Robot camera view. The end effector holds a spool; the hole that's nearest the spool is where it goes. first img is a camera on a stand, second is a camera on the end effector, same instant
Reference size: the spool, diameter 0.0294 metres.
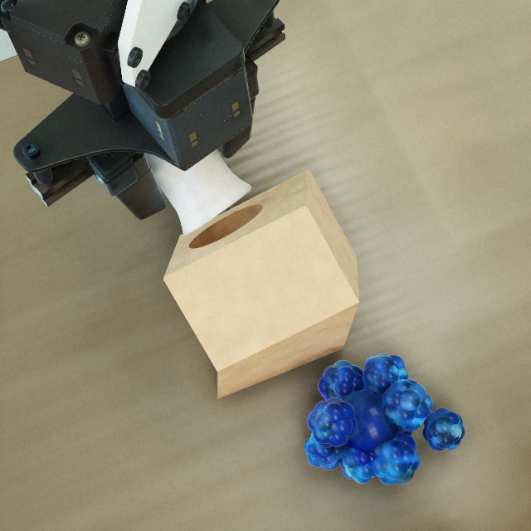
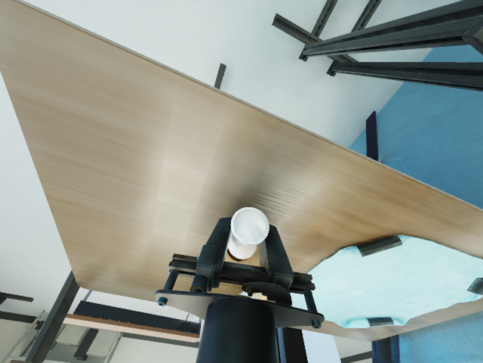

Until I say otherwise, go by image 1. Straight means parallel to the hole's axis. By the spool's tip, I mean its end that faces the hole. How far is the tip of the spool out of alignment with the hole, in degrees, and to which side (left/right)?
6 degrees, right
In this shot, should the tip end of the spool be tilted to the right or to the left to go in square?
It should be tilted to the left.
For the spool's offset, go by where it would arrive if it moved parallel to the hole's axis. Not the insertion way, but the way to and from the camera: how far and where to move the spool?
2.0 mm closer to the camera
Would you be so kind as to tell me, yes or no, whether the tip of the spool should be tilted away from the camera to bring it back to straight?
Yes
